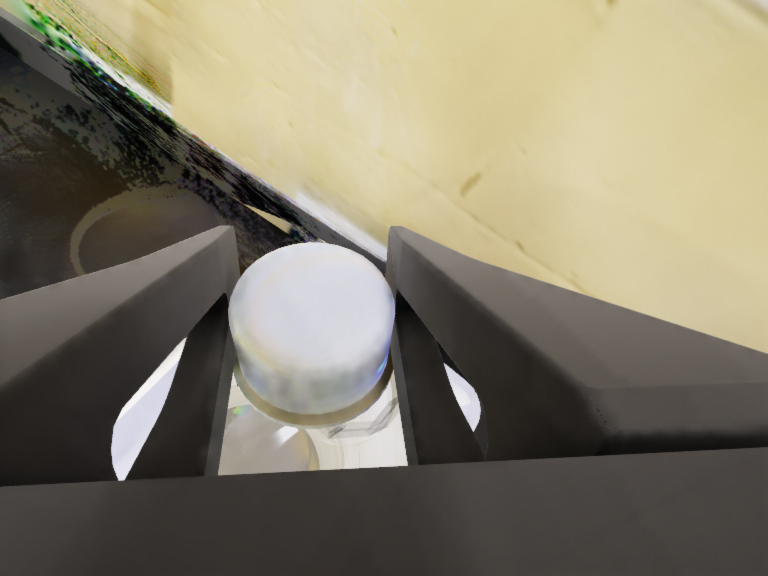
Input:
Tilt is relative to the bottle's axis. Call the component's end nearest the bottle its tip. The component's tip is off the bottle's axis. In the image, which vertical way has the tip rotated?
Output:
Down
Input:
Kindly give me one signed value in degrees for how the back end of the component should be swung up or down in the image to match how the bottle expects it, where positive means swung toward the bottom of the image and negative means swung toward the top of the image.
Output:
+15°
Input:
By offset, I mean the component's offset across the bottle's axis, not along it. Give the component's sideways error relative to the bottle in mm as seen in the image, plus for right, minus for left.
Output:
-11.5 mm
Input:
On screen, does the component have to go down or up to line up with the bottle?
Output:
Down
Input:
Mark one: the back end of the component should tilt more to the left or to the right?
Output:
right
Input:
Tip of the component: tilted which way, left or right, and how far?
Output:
12° to the right
